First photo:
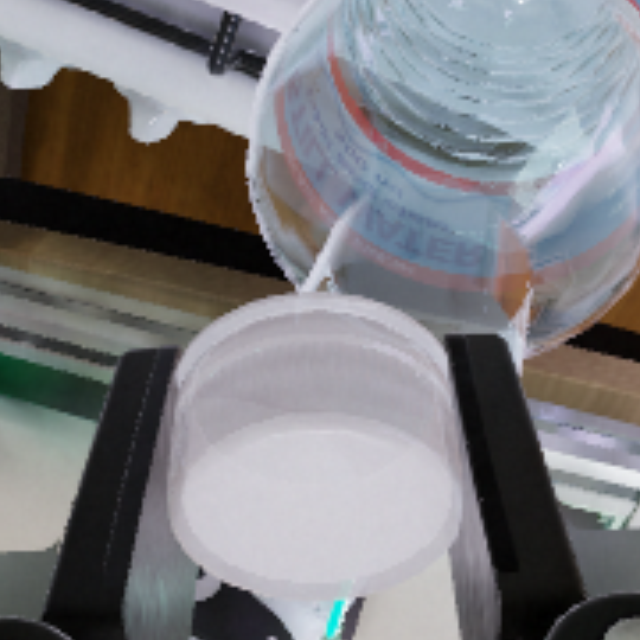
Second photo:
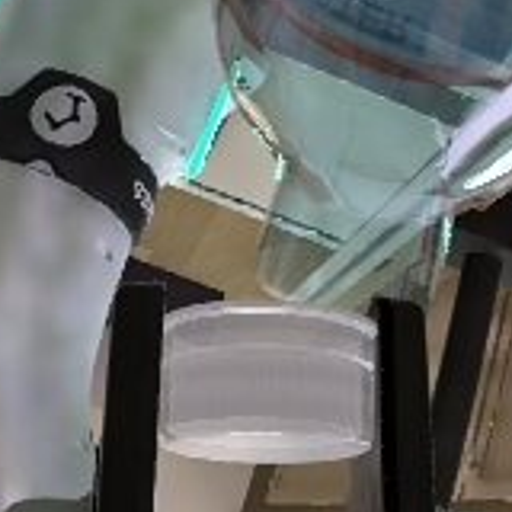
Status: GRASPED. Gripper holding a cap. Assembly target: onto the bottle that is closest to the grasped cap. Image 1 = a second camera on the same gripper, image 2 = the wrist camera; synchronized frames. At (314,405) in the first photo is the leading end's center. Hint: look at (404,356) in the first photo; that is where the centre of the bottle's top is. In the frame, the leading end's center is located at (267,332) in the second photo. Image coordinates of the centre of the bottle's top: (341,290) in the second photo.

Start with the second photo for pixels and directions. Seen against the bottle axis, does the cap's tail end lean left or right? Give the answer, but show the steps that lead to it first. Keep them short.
Leading end at (267,332)
10 mm back along its center line: (265,410)
If it were straight, that would be at (244,406)
The difference has a component of 21.3 px right
At about 8.12 px/mm, that's 21.3 / 8.12 = 2.6 mm
Its tail end leans asin(2.6 / 10) = 15° that way, so its leading end points left
Answer: right

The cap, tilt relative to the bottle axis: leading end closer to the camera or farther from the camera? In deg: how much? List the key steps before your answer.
If it were straight, the cap would be seen about 71° from end-on
It's seen about 75° from end-on
Its tail end leans 75 - 71 = 4° farther from the camera, so its leading end points closer to the camera
Answer: closer, 4 degrees

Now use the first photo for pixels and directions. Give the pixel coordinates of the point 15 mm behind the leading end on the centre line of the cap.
(318,525)

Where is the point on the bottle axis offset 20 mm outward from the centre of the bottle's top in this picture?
(364,499)

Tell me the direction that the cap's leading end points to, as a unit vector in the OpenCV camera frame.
[-0.05, -0.66, 0.75]

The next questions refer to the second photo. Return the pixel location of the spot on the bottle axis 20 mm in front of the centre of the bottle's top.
(300,436)

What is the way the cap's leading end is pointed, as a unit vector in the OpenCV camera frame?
[0.02, -0.95, 0.31]

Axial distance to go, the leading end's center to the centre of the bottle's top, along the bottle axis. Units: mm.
8.2 mm

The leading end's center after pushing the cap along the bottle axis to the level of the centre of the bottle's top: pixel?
(284,274)

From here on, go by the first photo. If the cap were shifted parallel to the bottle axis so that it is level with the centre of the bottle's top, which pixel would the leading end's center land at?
(333,353)

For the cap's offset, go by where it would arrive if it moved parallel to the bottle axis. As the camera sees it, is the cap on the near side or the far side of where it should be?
the far side

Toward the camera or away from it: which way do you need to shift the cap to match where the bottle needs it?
Toward
